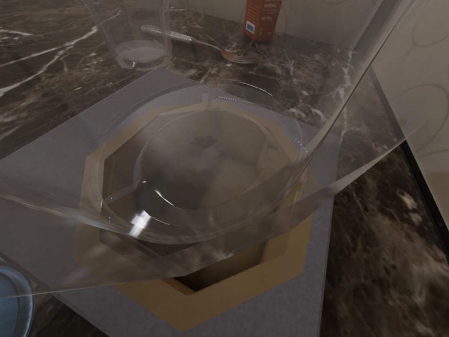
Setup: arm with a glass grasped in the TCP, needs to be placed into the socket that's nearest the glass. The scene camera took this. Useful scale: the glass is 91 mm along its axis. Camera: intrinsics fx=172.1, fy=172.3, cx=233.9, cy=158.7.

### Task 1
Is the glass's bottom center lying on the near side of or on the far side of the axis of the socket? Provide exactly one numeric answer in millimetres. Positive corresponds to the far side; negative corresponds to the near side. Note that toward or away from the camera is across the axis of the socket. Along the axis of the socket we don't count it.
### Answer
0

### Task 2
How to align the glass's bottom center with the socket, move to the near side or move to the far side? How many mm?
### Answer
0 mm

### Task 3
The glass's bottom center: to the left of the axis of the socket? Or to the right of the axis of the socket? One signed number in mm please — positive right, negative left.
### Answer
0

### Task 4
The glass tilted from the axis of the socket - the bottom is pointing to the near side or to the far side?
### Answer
Near side

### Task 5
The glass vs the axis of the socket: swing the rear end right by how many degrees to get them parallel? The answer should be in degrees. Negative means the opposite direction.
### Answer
10

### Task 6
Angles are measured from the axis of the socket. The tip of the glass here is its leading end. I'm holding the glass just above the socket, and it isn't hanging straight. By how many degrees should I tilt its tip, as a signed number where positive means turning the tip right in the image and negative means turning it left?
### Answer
-10°
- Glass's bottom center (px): (206, 154)
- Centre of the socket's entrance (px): (207, 170)
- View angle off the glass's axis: 41°
